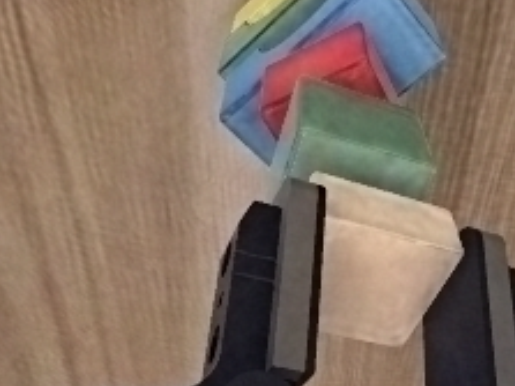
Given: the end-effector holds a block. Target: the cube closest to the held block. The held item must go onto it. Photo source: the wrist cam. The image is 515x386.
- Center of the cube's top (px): (348, 207)
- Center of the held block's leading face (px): (355, 241)
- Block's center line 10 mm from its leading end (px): (361, 273)
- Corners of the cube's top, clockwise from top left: (298, 125), (440, 167), (389, 275), (260, 244)
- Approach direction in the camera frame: [-0.08, -0.62, 0.78]
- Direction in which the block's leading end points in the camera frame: [-0.12, -0.68, 0.72]
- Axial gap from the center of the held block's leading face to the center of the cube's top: 5 mm
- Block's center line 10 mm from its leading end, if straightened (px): (359, 270)
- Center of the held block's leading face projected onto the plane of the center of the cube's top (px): (354, 228)
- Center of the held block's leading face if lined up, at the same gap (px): (349, 220)

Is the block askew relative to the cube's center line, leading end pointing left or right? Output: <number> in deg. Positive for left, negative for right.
2

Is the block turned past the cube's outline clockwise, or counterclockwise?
clockwise

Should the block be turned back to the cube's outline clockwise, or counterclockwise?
counterclockwise

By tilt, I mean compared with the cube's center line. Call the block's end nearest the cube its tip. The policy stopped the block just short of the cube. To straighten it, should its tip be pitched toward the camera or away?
Its tip should be pitched away from the camera.

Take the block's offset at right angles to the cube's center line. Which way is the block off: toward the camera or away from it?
Away from the camera, 6 mm.

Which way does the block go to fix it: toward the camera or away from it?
Toward the camera, 6 mm.
